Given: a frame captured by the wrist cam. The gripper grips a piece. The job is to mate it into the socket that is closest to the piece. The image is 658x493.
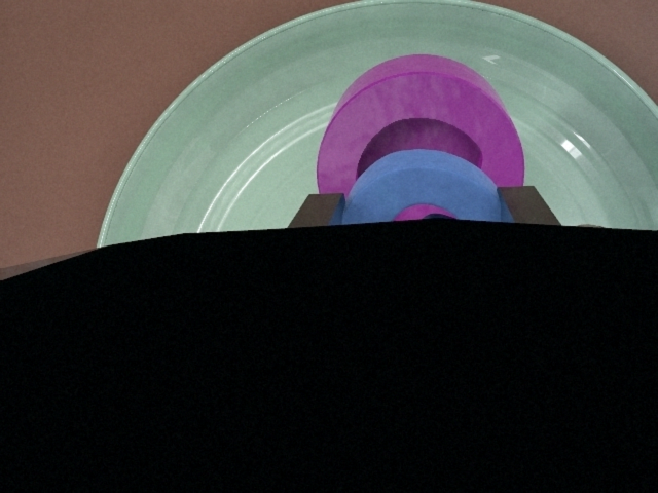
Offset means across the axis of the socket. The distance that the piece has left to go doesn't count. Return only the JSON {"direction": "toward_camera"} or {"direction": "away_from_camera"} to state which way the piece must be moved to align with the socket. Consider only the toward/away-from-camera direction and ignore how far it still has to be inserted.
{"direction": "away_from_camera"}
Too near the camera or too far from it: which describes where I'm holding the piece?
Too near the camera.
